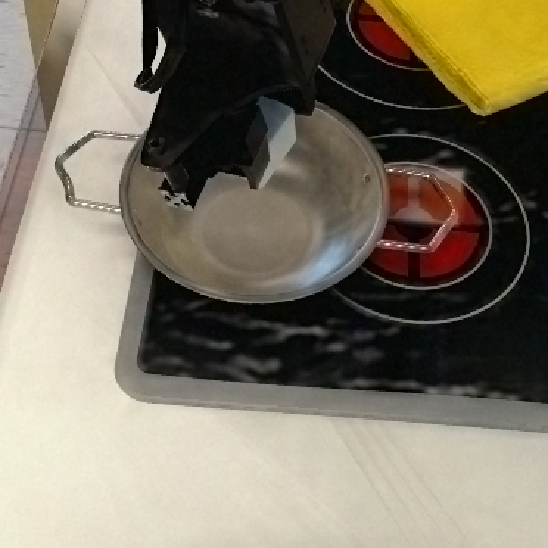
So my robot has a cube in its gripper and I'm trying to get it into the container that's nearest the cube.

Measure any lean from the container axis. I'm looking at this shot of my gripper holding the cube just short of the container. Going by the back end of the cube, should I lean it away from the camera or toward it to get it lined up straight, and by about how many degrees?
Away from the camera, 11°
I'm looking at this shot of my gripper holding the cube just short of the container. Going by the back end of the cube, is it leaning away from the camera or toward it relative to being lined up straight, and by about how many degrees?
Toward the camera, 11°
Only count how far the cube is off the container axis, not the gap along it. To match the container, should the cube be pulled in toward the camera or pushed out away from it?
Pulled in
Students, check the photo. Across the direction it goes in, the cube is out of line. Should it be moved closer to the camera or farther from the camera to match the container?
Closer
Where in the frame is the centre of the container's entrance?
(255,186)
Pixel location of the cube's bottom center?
(251,149)
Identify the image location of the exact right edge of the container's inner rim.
(380,191)
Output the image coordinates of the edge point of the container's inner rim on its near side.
(251,293)
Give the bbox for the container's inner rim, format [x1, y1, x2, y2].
[129, 93, 380, 293]
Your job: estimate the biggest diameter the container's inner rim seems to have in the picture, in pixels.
251
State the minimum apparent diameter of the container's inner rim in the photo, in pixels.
200
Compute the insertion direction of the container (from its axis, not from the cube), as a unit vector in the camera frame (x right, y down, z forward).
[-0.07, 0.64, 0.77]
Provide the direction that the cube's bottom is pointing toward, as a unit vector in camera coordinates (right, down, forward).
[0.01, 0.49, 0.87]
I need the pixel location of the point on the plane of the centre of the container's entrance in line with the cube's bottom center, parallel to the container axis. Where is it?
(250,157)
